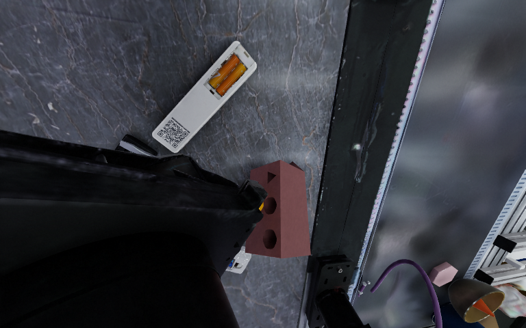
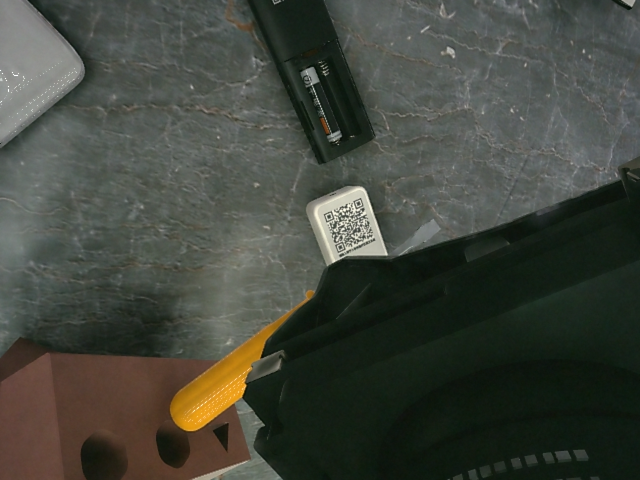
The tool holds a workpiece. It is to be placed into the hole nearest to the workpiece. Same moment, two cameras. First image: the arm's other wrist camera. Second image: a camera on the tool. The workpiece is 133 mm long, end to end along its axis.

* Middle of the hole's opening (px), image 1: (269, 205)
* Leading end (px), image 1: (261, 207)
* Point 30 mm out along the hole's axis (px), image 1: (248, 201)
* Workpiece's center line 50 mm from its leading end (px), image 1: (218, 187)
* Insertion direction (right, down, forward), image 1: [0.70, 0.30, 0.65]
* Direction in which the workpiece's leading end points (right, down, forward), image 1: [0.81, 0.47, 0.36]
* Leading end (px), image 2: (175, 419)
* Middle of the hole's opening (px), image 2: (173, 443)
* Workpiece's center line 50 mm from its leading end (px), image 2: (280, 341)
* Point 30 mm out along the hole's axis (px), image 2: (235, 411)
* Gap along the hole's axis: 4.9 mm
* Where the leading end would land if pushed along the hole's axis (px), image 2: (166, 424)
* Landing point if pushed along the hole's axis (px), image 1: (264, 207)

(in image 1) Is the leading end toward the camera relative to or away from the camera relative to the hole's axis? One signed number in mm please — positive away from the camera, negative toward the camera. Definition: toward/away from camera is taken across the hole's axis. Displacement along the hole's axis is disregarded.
6.9

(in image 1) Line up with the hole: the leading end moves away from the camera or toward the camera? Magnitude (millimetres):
Toward, 6.9 mm

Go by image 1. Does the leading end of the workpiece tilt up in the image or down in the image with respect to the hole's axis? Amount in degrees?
Down, 12°

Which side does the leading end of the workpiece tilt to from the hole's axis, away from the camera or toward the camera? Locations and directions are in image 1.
Toward

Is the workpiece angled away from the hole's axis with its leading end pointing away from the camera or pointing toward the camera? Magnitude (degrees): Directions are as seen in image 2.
Toward, 18°

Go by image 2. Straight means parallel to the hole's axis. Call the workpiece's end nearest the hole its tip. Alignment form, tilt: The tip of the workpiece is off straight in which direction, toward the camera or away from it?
The tip is off straight by 18° toward the camera.
